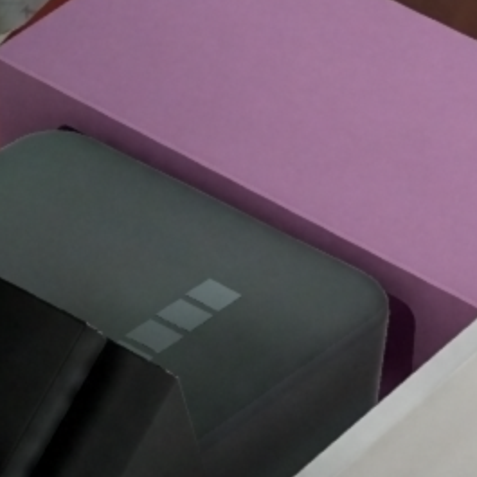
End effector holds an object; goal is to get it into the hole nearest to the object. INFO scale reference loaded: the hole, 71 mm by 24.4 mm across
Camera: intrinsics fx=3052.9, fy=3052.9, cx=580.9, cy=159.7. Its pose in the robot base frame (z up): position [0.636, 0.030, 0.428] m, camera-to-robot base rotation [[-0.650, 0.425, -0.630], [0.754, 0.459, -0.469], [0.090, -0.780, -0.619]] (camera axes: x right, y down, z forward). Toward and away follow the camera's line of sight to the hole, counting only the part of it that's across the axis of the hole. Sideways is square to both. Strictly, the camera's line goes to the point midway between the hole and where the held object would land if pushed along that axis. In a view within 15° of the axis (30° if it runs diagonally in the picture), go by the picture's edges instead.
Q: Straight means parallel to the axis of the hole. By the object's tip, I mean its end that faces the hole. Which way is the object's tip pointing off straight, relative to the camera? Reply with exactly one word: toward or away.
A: away
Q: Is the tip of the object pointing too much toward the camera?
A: No
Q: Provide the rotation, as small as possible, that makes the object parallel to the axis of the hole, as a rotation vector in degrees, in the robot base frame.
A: [-1, 7, 0]
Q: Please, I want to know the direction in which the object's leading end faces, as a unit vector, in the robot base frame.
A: [-0.98, -0.13, -0.13]
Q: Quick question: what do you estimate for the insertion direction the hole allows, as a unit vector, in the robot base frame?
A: [-0.99, -0.12, 0.00]
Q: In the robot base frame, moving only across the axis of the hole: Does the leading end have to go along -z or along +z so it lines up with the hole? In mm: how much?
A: -z, 3.2 mm
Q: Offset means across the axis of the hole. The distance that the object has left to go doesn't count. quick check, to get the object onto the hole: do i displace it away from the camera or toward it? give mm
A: away from the camera, 2.6 mm
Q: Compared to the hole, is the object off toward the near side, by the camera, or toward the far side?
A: Toward the near side, 2.6 mm.
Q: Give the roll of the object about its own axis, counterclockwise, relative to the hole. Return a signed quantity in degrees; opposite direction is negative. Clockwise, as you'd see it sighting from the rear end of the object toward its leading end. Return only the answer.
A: 1
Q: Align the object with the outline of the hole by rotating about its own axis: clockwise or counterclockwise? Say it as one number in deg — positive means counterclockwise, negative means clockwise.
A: -1
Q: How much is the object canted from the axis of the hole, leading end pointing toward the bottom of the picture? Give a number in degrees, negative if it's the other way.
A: 4
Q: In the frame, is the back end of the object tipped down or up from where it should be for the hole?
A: up
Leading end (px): [223, 259]
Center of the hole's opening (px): [229, 269]
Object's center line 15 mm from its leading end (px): [161, 299]
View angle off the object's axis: 47°
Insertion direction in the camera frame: [0.55, -0.48, 0.68]
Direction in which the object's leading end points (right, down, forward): [0.53, -0.37, 0.76]
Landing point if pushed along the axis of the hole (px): [230, 254]
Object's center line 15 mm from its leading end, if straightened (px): [160, 309]
